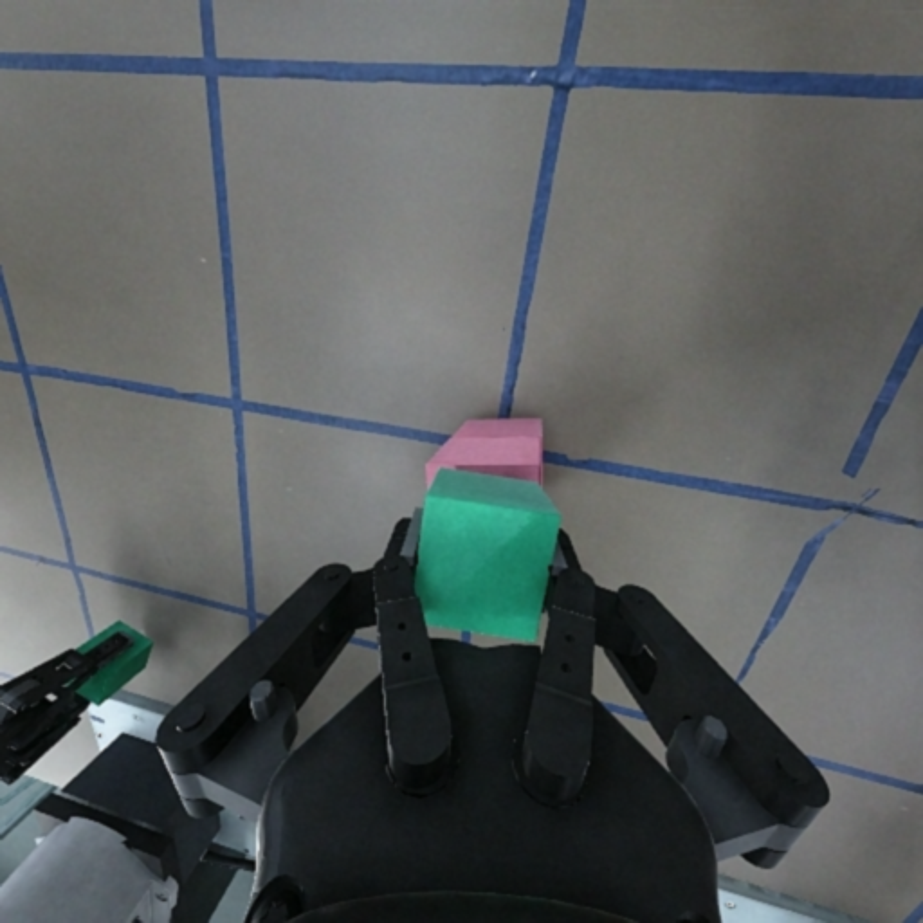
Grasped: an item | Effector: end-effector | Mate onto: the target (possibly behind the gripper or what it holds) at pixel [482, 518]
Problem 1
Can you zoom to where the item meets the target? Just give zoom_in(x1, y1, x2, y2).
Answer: zoom_in(360, 380, 630, 650)
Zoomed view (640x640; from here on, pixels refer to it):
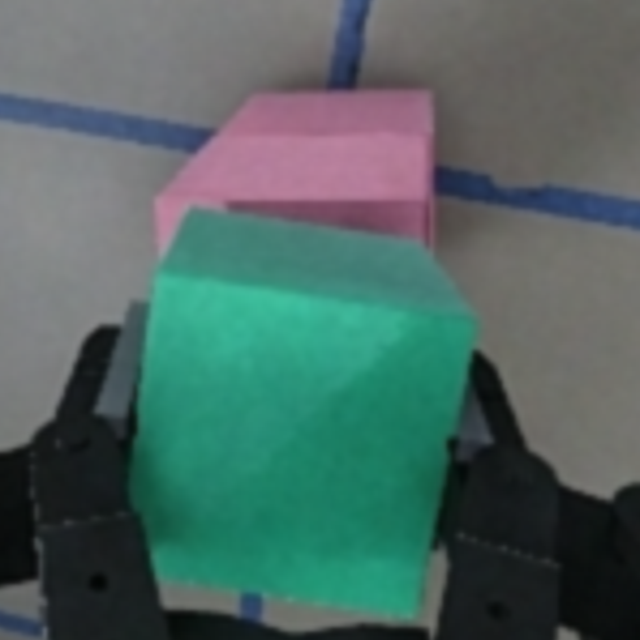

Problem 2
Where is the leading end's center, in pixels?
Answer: (285, 338)

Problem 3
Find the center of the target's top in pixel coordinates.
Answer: (290, 327)

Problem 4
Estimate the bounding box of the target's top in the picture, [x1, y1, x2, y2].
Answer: [152, 197, 427, 453]

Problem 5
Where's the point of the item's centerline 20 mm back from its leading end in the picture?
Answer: (287, 376)

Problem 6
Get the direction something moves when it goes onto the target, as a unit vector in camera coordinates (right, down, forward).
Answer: [0.19, -0.30, 0.94]

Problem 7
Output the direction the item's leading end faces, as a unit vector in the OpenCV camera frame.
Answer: [0.04, -0.18, 0.98]

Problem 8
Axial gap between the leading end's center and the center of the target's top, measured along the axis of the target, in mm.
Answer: 10.8 mm

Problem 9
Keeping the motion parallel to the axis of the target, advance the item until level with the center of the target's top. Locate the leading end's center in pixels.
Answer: (292, 316)

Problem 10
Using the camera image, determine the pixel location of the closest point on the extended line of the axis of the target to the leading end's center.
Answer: (283, 351)

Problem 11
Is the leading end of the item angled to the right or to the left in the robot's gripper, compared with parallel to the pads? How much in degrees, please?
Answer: 0°

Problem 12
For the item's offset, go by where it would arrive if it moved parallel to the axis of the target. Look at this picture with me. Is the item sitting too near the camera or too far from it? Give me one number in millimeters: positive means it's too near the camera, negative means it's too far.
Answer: +2.9 mm

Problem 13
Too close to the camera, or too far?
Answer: Too close.

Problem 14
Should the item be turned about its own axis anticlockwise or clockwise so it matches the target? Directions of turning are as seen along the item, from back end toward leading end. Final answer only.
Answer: anticlockwise

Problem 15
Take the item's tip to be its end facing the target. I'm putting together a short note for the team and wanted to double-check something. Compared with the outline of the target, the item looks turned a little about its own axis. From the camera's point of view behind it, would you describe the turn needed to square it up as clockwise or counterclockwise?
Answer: Counterclockwise

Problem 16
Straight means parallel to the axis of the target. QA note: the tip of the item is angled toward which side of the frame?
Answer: Left

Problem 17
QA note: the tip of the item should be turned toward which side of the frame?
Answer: Right

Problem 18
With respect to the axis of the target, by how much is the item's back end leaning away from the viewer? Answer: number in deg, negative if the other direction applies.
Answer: -9

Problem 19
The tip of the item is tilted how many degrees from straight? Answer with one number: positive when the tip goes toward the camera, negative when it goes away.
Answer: -9°
